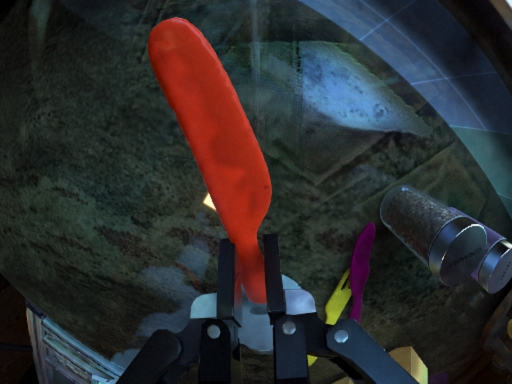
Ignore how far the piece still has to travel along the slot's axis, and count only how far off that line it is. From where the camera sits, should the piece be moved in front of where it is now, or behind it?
in front
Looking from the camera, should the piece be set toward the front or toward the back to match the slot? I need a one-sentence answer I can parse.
It should be set toward the front.
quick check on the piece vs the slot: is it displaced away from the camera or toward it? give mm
away from the camera, 4.5 mm
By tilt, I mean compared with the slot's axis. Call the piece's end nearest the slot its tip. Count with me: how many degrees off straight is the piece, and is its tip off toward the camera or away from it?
2 degrees, toward the camera.
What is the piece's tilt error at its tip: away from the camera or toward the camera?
The tip is off by 2° toward the camera.
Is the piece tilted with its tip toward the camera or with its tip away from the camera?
It's tilted 2° with its tip toward the camera.
